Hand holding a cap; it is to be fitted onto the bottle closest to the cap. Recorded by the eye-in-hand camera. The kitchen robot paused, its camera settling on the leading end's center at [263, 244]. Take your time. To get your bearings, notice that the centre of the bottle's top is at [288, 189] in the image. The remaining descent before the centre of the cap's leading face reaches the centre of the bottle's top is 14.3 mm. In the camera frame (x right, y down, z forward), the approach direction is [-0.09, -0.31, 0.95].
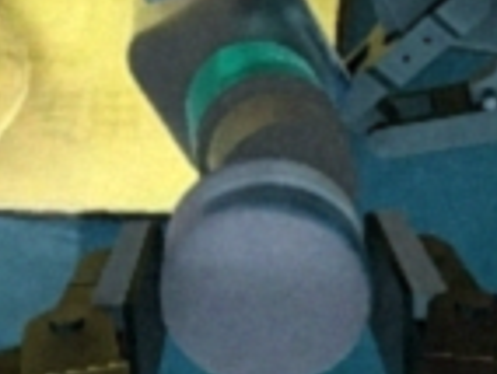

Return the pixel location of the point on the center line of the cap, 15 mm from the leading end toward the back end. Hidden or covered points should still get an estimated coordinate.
[265, 286]
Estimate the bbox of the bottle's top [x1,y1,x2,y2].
[215, 121, 359, 254]
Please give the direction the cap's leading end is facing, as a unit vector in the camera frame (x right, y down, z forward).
[0.02, -0.33, 0.94]
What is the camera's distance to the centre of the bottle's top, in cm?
17.9 cm
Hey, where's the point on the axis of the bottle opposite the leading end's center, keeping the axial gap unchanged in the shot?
[299, 220]
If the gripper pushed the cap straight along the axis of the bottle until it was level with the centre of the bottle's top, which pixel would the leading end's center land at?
[254, 212]
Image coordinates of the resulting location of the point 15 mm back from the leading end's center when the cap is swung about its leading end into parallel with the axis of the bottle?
[274, 284]
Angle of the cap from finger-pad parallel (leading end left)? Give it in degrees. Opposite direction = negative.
0
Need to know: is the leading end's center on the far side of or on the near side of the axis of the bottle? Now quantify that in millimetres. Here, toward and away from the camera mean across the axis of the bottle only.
Far side, 2.8 mm
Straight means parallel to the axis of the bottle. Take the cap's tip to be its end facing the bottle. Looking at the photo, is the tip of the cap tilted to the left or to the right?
To the right.
